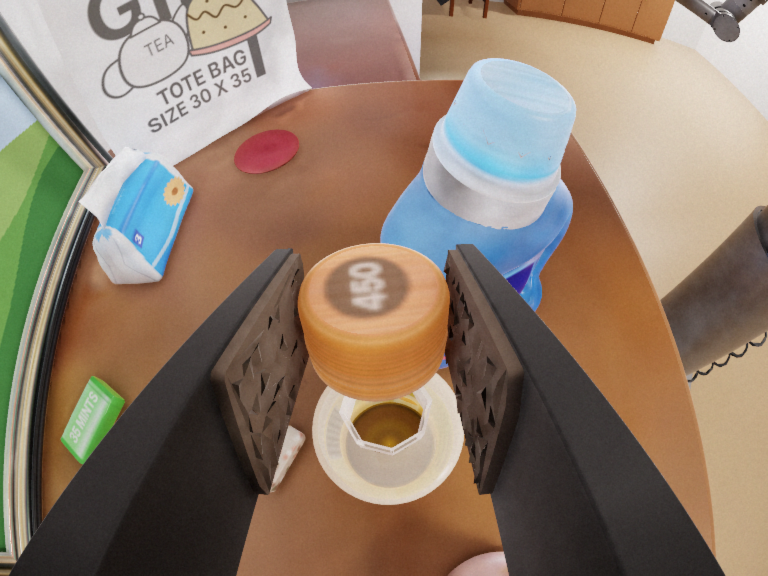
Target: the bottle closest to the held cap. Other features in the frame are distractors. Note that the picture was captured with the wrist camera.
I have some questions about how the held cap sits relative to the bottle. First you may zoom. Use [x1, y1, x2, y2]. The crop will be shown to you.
[240, 210, 510, 480]
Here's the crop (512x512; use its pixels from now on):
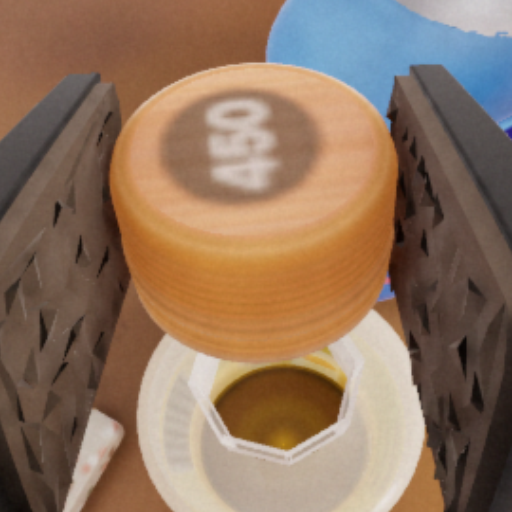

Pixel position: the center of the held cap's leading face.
x=259, y=252

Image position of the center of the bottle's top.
x=276, y=373

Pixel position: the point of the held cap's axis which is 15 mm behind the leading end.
x=253, y=167

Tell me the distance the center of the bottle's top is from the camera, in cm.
10.5 cm

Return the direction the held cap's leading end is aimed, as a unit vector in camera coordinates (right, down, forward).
[0.04, 0.73, 0.68]

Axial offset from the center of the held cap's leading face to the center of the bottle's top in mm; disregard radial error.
Can't tell exactly when looking along the axis: about 19 to 30 mm. A side view would help.

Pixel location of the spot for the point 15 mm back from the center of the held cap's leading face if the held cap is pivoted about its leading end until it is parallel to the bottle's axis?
x=254, y=203

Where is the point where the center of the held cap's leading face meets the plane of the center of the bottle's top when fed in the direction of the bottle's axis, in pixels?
x=265, y=302

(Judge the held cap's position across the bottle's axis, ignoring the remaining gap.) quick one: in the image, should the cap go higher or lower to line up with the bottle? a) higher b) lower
b

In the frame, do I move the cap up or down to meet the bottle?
down

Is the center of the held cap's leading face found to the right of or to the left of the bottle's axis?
Left

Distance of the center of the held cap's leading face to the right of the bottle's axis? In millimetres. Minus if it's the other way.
-1.7

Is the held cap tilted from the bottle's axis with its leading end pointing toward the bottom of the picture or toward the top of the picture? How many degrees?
Down, 18.0°
